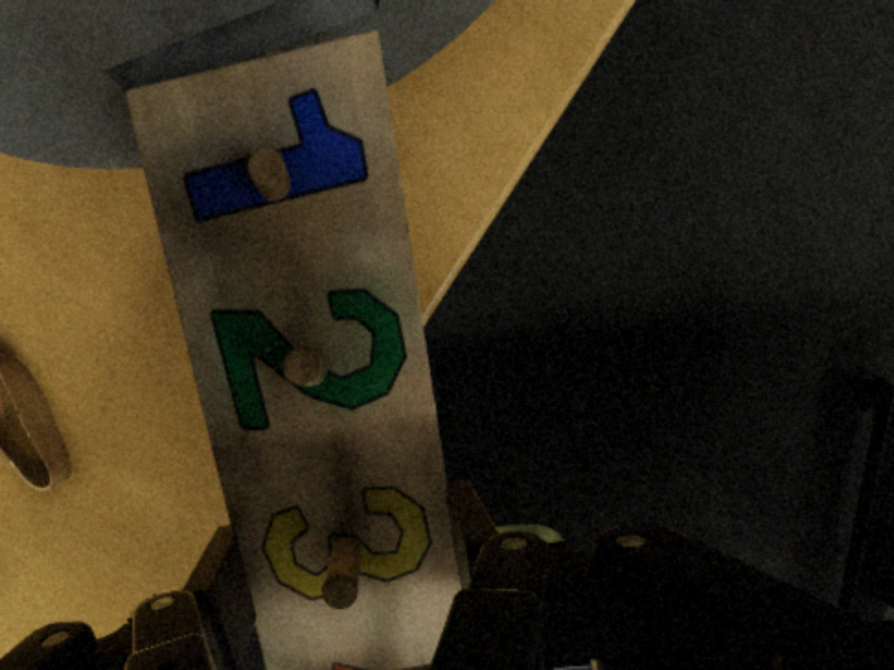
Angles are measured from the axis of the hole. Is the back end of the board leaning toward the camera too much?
Yes

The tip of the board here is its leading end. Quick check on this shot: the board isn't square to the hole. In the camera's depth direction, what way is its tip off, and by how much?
Away from the camera, 5°

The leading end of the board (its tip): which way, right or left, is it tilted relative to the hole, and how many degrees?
Right, 6°

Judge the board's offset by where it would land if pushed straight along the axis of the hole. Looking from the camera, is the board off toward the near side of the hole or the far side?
Far side
